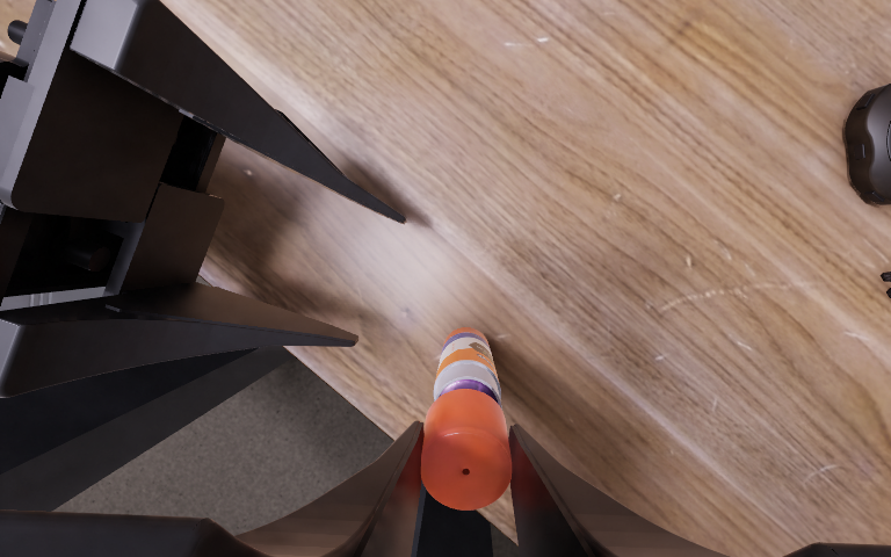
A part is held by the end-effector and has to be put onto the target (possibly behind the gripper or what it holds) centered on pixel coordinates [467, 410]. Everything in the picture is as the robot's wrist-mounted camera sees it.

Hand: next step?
Tilt the part's rear end 8° closer to the camera, pivoting on its leading end. Shift the part 0.8 mm right and 1.8 mm closer to the camera. Then slide it straight on.
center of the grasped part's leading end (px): [465, 426]
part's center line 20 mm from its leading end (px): [465, 461]
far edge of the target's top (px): [468, 444]
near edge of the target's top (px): [466, 376]
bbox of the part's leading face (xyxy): [424, 388, 505, 462]
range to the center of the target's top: 16.7 cm
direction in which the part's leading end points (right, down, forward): [0.04, -0.20, 0.98]
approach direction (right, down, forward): [0.04, -0.07, 1.00]
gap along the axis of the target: 9.3 mm
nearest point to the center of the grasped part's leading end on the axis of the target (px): [467, 420]
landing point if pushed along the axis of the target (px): [465, 415]
